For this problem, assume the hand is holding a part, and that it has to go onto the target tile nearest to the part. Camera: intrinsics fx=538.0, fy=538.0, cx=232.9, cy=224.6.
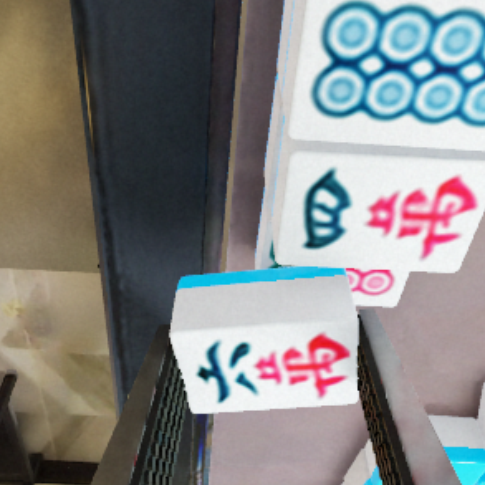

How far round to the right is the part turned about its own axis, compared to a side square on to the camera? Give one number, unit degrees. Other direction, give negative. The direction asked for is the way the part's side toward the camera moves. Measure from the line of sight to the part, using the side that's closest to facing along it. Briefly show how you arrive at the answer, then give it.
Across its leading end, its midline runs from (189, 315) to (343, 302)
Square to the camera, that would run from (188, 311) to (343, 306)
So it's rolled about 4° to the left
So: -4
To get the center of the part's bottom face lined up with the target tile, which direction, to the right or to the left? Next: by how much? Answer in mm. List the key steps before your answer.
Leading end at (265, 309), target tile at (336, 267)
Gap along the axis ≈ 14.4 mm
Pushed straight on, it lands at (264, 277)
Its miss has a component of 73.1 px to the left
Scale that way ≈ 2.94 px/mm
Offset = 73.1 / 2.94 = 24.9 mm
So: right, 24.9 mm
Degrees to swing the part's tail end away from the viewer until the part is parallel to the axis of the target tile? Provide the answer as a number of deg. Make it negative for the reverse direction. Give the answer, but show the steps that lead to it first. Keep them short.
If it were straight, the part would be seen about 48° from end-on
It's seen about 44° from end-on
Its tail end leans 48 - 44 = 4° toward the viewer, so its leading end points away from the viewer
So: +4
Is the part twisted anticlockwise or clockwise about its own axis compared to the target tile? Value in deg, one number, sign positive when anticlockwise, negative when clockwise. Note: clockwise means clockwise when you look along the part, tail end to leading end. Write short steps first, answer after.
Across its leading end, its midline runs from (189, 315) to (343, 302)
Matched to the target tile, that would run from (188, 303) to (342, 314)
So it's rolled about 12° anticlockwise
So: +12
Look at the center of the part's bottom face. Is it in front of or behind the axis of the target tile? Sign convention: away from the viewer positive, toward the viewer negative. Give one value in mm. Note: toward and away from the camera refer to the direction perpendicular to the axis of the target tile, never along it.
+1.0
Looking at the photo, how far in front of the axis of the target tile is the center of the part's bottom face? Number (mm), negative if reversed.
-1.0
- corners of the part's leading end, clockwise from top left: (179, 274), (343, 259), (344, 341), (198, 352)
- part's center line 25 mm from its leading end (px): (268, 370)
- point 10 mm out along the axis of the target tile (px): (340, 288)
